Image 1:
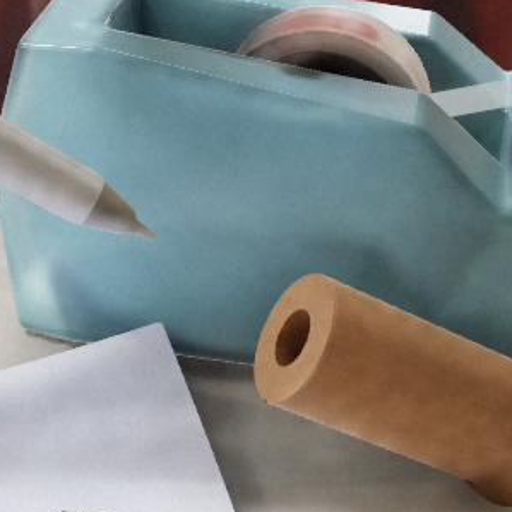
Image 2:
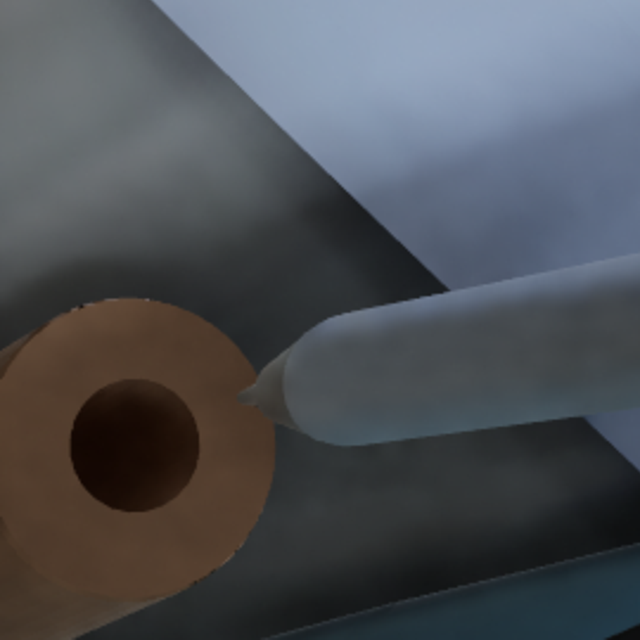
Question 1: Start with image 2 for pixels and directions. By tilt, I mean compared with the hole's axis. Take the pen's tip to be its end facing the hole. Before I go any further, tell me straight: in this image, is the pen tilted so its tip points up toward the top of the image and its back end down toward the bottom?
Yes
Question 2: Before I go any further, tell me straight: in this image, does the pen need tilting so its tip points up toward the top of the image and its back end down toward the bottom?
No
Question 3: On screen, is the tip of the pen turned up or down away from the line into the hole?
up
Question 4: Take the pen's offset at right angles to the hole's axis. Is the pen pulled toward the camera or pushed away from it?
pulled
